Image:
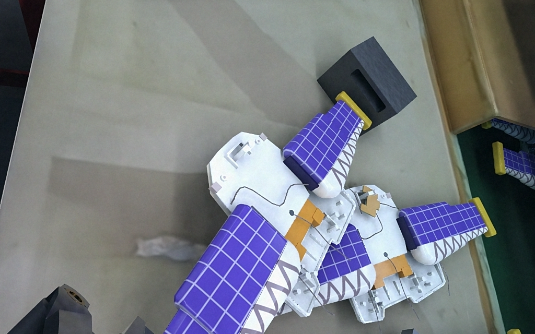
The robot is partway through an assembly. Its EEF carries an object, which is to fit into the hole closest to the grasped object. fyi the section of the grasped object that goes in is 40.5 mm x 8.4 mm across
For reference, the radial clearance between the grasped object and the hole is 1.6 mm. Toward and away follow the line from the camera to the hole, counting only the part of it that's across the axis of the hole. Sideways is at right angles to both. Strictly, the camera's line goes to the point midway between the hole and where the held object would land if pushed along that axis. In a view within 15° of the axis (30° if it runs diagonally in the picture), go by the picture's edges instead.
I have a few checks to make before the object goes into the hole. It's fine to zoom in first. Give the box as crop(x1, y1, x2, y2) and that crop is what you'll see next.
crop(230, 0, 430, 200)
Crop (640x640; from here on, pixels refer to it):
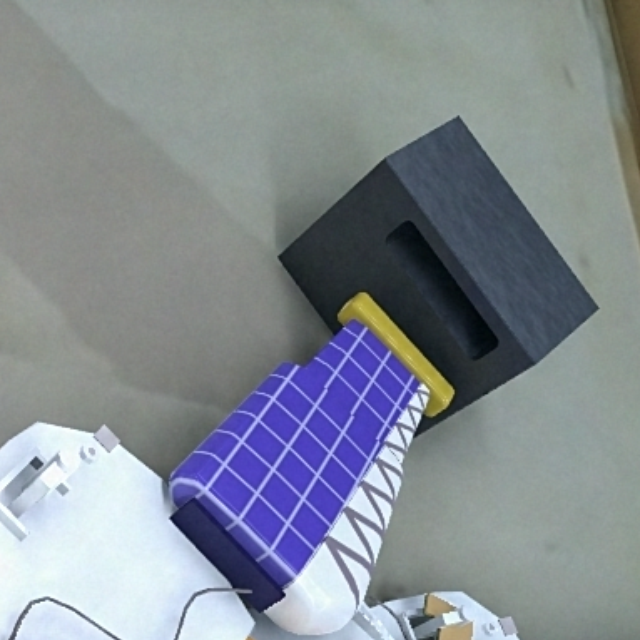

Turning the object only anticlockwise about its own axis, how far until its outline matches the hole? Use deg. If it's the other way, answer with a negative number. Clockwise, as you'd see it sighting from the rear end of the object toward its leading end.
-1
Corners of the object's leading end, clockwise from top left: (344, 304), (364, 287), (458, 390), (436, 405)
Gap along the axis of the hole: 7.5 mm
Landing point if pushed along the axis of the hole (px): (414, 337)

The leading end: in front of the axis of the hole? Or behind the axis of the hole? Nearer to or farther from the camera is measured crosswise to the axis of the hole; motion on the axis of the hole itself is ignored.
Behind

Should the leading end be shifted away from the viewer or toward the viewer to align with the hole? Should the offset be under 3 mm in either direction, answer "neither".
Toward

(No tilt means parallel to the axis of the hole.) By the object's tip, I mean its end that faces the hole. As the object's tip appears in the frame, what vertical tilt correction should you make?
Tip tilted down
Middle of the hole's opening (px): (441, 291)
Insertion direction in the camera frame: [0.66, -0.48, 0.58]

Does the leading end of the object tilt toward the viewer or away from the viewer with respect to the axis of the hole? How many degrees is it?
Away, 12°

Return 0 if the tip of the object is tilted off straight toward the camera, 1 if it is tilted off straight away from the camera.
1
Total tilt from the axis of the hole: 16°
